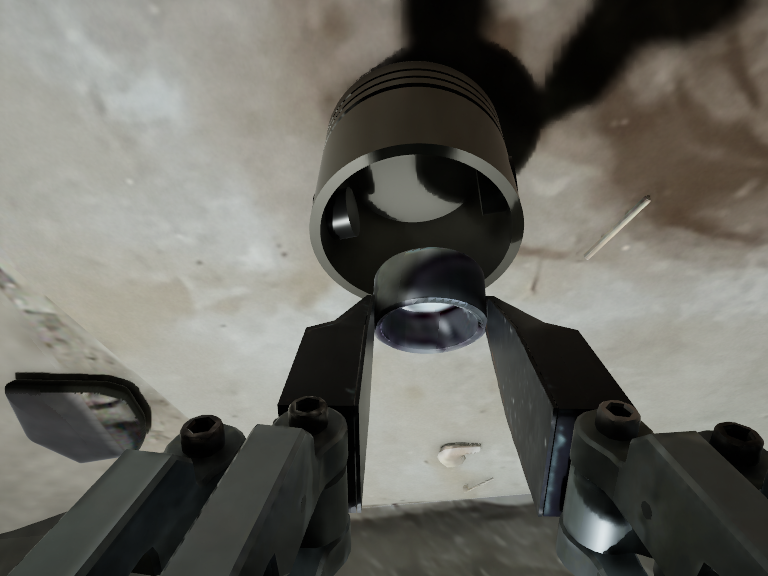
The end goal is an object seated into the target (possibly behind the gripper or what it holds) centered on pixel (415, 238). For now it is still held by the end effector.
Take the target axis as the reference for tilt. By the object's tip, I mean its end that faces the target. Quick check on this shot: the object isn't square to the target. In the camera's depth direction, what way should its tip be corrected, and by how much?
Away from the camera, 11°

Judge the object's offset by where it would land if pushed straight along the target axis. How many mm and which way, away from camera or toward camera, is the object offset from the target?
2.7 mm away from the camera.

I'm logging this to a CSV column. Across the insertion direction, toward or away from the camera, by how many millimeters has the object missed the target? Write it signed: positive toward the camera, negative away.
-2.7

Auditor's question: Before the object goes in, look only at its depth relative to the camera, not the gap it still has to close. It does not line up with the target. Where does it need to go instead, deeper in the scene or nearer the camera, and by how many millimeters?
Nearer the camera, 2.7 mm

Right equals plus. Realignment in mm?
-3.2 mm

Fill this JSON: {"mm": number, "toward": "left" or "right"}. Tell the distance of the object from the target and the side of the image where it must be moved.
{"mm": 3.2, "toward": "left"}
